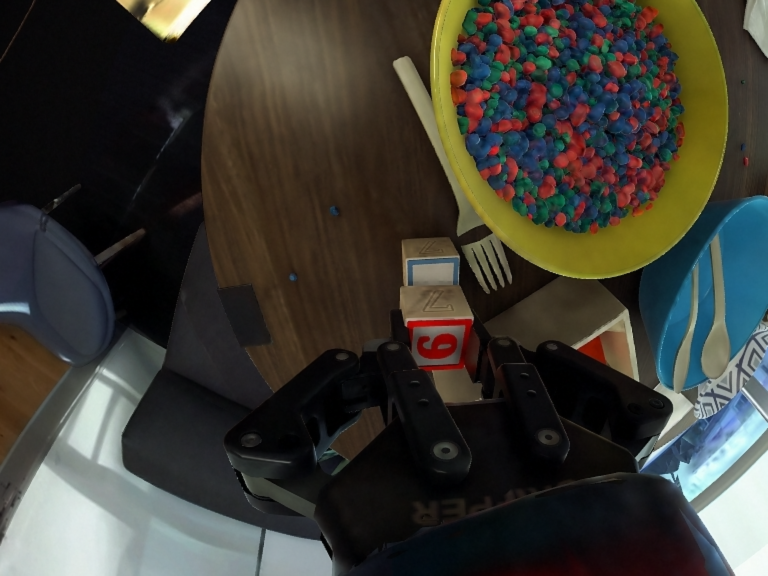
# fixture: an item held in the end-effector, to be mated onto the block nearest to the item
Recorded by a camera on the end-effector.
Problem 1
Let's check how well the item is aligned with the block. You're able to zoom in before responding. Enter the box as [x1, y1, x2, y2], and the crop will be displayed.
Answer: [320, 210, 490, 380]
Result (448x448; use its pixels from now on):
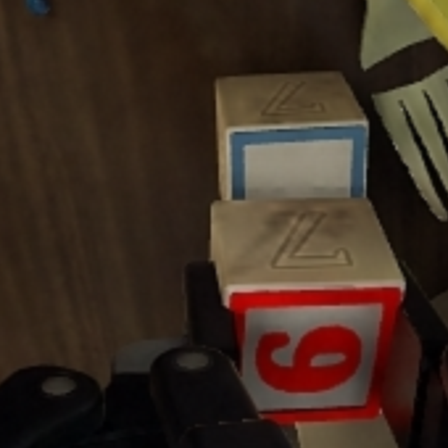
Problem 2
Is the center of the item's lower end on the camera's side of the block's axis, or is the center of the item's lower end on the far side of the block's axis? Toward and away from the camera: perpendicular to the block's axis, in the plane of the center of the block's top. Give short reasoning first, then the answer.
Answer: Leading end at [285, 264], block at [298, 191]
Gap along the axis ≈ 18.0 mm
Pushed straight on, it lands at [273, 218]
Its miss has a component of 18.1 px away from the camera
Scale that way ≈ 4.07 px/mm
Offset = 18.1 / 4.07 = 4.4 mm
Final answer: Far side
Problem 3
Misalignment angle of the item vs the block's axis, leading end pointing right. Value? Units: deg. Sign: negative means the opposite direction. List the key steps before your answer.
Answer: Leading end at [285, 264]
30 mm back along its center line: [310, 360]
If it were straight, that would be at [311, 360]
The difference has a component of 0.9 px left
At about 5.91 px/mm, that's 0.9 / 5.91 = 0.2 mm
Its tail end leans asin(0.2 / 30) = 0° that way
Final answer: 0
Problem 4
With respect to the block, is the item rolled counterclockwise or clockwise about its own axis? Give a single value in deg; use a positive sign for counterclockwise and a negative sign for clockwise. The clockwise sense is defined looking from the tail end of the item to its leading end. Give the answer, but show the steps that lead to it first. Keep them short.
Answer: Across its leading end, its midline runs from [208, 266] to [360, 262]
Matched to the block, that would run from [208, 269] to [361, 258]
So it's rolled about 3° clockwise
Final answer: -3
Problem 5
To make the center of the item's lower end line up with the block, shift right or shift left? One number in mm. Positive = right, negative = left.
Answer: 6.9
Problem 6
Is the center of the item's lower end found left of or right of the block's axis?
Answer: Left
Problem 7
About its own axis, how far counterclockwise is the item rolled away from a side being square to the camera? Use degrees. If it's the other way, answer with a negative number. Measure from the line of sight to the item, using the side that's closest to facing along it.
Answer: -16
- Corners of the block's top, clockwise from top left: [229, 133], [367, 125], [361, 244], [233, 254]
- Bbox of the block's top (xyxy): [229, 125, 367, 254]
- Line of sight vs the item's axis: 34°
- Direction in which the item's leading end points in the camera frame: [-0.03, -0.49, 0.87]
